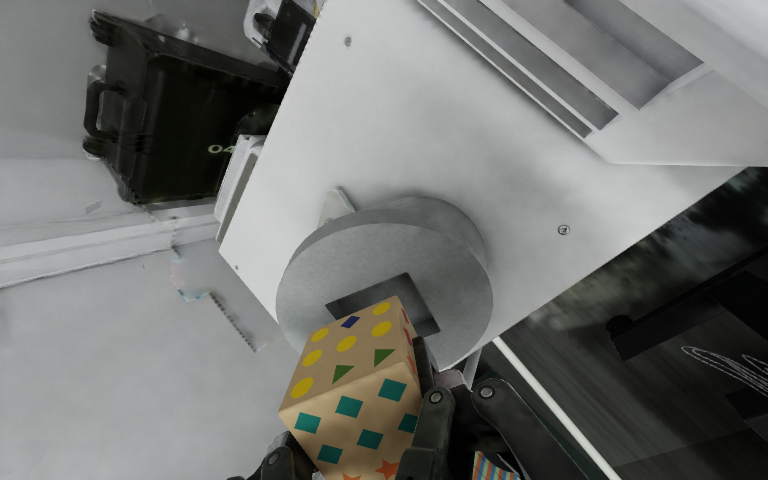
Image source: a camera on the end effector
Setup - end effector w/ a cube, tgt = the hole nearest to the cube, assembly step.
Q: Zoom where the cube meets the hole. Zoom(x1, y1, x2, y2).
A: zoom(170, 110, 540, 480)
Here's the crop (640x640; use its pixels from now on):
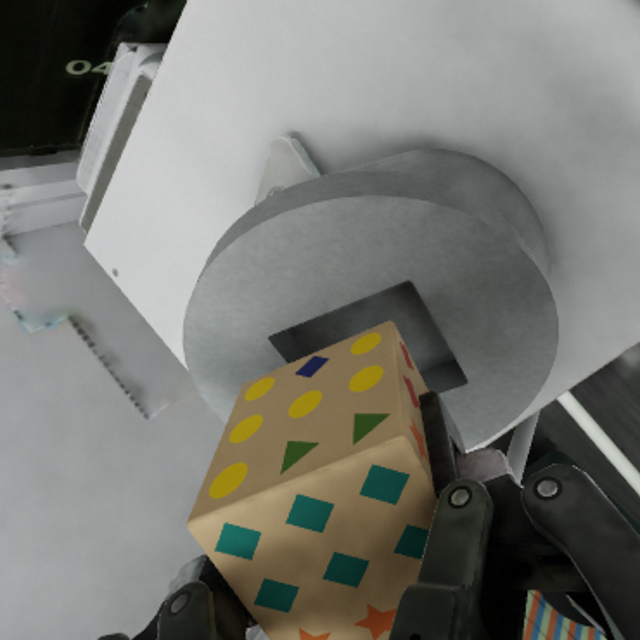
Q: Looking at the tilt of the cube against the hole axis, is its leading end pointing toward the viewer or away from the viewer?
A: Away
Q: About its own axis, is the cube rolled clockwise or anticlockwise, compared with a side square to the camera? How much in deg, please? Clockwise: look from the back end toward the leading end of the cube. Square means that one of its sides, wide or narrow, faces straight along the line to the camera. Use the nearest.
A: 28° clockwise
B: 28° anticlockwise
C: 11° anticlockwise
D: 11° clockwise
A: B
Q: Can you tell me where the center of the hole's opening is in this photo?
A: [371, 361]
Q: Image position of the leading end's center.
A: [352, 415]
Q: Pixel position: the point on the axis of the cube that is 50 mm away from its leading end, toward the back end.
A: [347, 541]
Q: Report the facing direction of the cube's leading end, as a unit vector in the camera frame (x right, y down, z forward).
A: [-0.01, -0.28, 0.96]
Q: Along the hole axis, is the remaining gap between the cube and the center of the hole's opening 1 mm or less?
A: No
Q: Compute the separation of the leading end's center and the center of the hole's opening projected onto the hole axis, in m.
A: 0.026 m
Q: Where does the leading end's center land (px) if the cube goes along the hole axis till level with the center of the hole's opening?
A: [352, 361]
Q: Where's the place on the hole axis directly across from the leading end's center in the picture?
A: [373, 415]
